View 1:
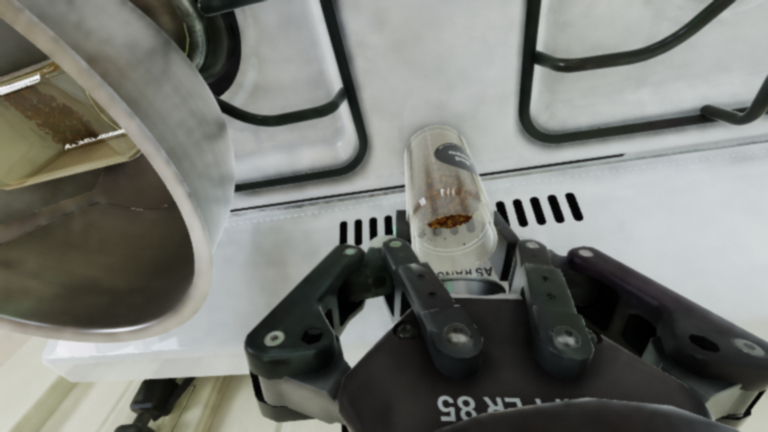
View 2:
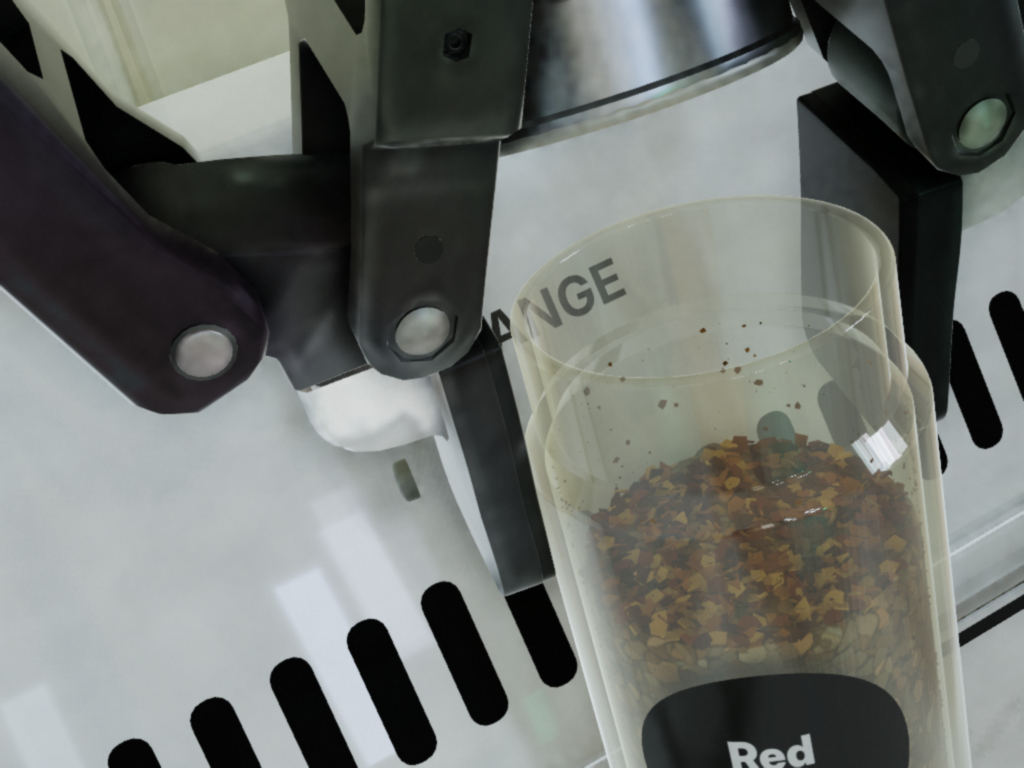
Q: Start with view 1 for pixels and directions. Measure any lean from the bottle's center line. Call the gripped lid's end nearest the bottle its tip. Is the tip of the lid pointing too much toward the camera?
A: Yes
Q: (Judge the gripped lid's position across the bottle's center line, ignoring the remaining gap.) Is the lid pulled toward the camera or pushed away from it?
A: pushed
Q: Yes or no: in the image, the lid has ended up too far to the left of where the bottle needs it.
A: Yes
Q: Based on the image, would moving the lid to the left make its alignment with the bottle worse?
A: Yes
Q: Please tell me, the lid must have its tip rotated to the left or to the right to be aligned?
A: To the left.
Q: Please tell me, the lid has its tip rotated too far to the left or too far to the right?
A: Too far to the right.
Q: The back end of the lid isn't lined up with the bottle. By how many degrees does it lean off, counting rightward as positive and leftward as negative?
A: -3°
